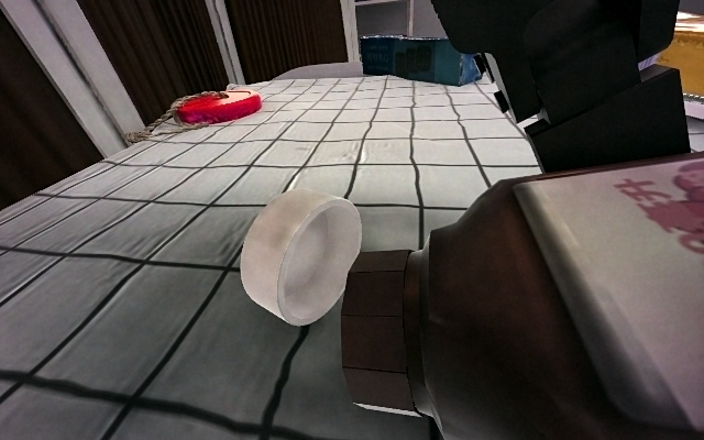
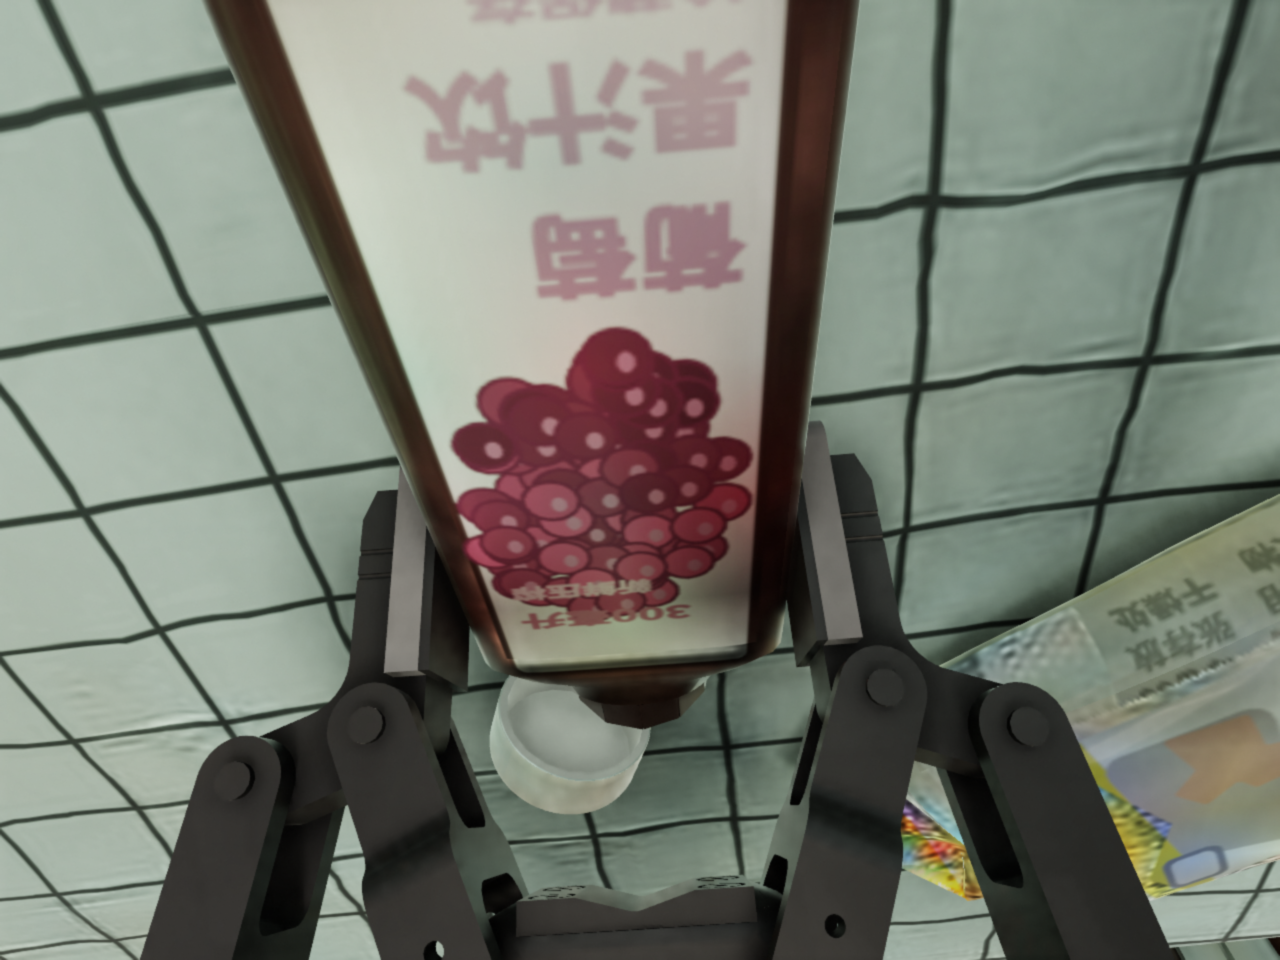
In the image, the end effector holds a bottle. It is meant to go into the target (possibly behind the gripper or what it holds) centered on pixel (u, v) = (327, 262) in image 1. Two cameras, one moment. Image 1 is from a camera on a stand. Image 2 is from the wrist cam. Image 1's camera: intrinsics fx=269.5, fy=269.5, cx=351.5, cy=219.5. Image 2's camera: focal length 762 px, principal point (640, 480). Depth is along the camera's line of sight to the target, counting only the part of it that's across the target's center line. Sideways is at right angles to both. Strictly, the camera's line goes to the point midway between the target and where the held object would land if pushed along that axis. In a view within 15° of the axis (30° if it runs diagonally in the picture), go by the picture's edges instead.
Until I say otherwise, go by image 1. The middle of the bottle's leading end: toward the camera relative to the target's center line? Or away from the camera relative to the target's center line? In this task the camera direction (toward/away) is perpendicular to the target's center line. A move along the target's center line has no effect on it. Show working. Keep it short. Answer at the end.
Image 1: leading end at (368, 322), target at (327, 262)
Image 2: leading end at (640, 663), target at (576, 710)
Let g be the gap along the axis, d the offset away from image 1's camera, and s the offset downward in image 1
s ≈ 9.1 mm
In image 1 it looks 13.7 mm out along the axis: 0.86 g + 0.51 d - 0.03 s = 13.7
In image 2 it looks 10.4 mm across the axis (right is positive): -0.71 d + 0.71 s = 10.4
Solving: g = 19.5 mm, d = -5.5 mm
=> toward

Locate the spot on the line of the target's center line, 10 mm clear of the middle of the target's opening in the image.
(357, 274)

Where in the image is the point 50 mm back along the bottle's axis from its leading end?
(670, 332)

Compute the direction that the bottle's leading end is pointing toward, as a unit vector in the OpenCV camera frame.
[-0.93, 0.11, 0.36]

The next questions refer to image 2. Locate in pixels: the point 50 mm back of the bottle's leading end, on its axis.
(621, 523)

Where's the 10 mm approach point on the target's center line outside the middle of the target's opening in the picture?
(585, 683)

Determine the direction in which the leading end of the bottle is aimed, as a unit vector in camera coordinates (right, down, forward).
[0.07, 0.68, 0.73]

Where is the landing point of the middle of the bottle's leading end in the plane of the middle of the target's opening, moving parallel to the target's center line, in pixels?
(618, 717)

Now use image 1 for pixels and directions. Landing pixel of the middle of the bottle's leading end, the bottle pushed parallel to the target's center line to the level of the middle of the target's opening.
(302, 288)
